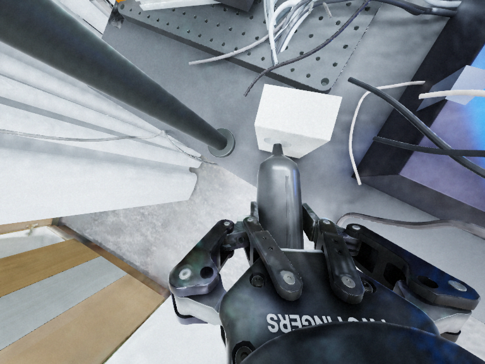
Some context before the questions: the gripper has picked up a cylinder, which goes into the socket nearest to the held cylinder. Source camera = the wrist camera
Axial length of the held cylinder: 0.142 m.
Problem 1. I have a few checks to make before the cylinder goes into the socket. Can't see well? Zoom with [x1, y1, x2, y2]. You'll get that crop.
[220, 120, 330, 230]
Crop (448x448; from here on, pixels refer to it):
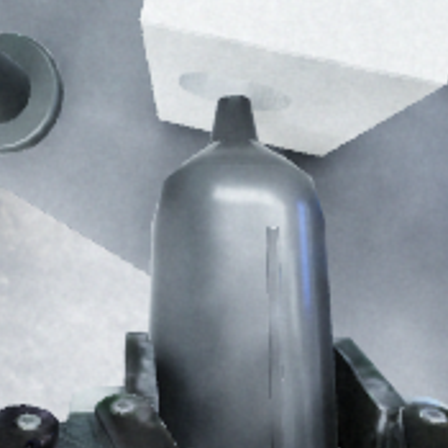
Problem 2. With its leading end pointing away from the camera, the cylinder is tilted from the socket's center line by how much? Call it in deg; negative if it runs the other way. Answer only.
13
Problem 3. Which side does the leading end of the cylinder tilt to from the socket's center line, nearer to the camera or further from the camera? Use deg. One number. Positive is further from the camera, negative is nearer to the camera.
13
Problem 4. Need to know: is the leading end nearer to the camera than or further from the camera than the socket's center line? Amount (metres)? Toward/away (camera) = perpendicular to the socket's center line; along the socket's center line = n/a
Can't tell exactly from this view: probably between 0.0120 m nearer and 0.0010 m further. I'd look again from closer, or from another side.
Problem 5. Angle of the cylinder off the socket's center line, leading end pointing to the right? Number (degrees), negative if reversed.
-14
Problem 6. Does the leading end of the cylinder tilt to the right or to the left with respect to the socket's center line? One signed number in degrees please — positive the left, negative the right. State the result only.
14
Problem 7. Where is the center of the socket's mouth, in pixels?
(233, 92)
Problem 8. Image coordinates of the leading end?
(233, 102)
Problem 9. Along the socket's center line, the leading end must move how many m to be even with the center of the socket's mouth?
0.0027 m
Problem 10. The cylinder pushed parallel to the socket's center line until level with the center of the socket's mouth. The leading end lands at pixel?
(235, 93)
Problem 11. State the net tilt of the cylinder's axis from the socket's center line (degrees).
19°
